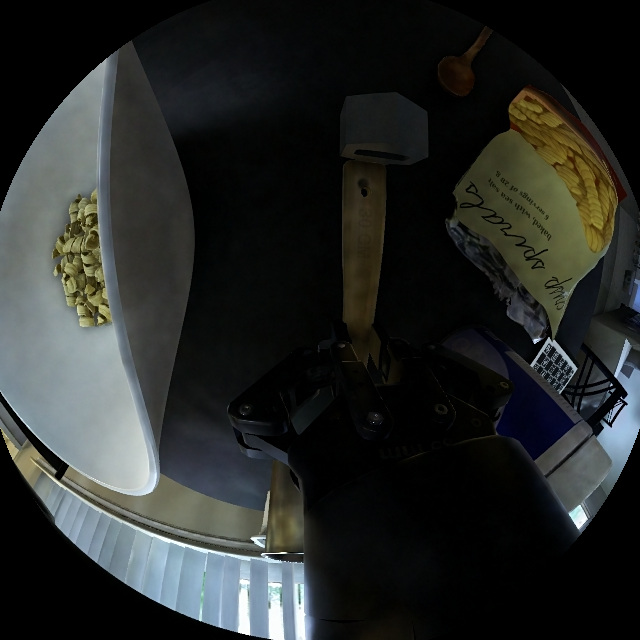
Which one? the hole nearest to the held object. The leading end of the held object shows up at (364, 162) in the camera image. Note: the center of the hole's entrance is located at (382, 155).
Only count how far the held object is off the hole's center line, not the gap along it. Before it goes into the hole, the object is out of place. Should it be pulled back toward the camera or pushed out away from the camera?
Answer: Pulled back
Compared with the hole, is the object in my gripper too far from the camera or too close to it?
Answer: It's too far from the camera.
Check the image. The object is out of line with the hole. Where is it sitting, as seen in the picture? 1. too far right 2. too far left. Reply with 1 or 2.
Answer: 2
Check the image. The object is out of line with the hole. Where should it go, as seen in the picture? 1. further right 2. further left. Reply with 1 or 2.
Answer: 1
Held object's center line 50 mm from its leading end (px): (362, 241)
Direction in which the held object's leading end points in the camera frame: [0.01, -0.90, -0.44]
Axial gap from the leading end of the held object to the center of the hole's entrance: 0.10 cm
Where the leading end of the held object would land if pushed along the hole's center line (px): (364, 160)
